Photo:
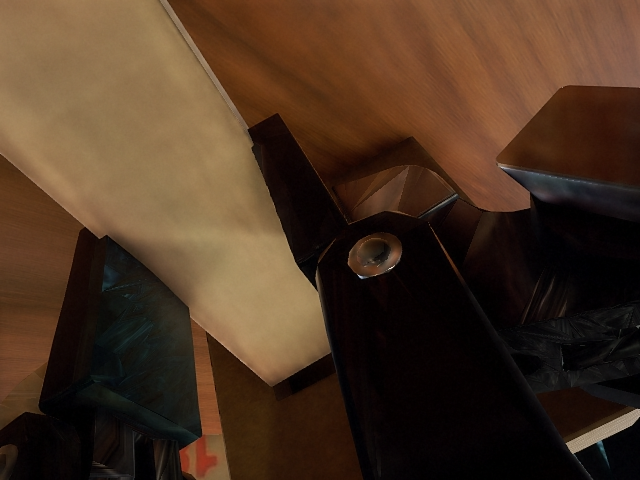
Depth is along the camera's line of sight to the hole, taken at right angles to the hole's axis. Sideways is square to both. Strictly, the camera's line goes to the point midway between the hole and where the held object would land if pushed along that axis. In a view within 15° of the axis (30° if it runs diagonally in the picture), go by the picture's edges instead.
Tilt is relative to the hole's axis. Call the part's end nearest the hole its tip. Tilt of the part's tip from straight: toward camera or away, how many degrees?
Toward, 9°

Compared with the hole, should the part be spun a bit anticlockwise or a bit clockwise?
clockwise

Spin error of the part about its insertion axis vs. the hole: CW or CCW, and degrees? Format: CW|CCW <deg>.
CCW 3

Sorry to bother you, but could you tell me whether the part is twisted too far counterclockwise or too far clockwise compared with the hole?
Counterclockwise

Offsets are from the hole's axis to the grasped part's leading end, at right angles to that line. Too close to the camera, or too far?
Too far.
